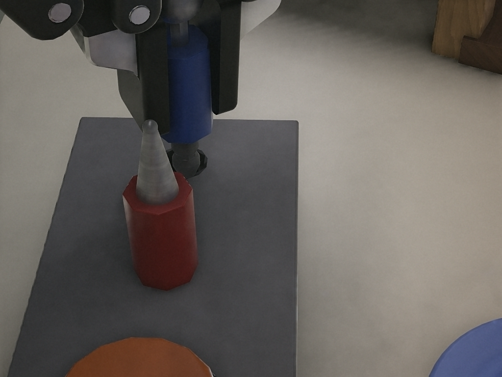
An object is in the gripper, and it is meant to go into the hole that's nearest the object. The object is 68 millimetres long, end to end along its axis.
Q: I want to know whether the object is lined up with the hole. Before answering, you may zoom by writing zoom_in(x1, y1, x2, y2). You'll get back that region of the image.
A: zoom_in(90, 100, 260, 270)
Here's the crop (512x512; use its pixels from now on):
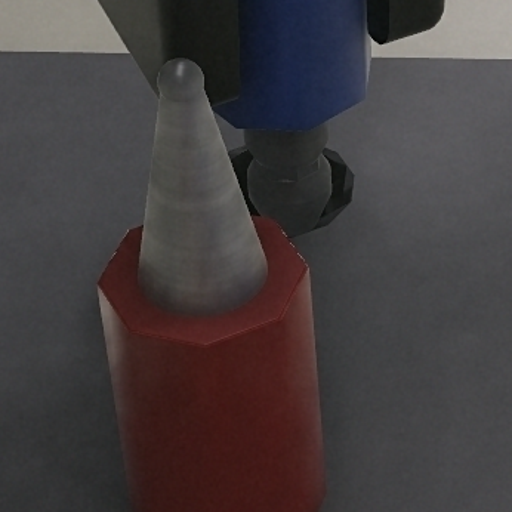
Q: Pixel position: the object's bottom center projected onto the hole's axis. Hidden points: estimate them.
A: (276, 163)
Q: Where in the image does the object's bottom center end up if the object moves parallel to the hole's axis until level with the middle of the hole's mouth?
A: (294, 245)
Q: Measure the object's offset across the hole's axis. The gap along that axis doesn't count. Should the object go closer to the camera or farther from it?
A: Farther
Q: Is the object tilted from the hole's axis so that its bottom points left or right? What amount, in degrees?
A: left, 1 degree
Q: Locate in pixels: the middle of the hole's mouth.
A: (278, 187)
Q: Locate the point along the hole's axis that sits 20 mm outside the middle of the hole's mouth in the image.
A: (264, 28)
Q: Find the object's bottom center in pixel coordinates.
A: (292, 220)
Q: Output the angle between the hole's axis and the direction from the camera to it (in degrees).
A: 49 degrees
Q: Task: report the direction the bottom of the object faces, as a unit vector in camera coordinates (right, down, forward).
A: [0.00, 0.73, 0.68]
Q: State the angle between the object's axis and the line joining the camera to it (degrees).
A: 48 degrees
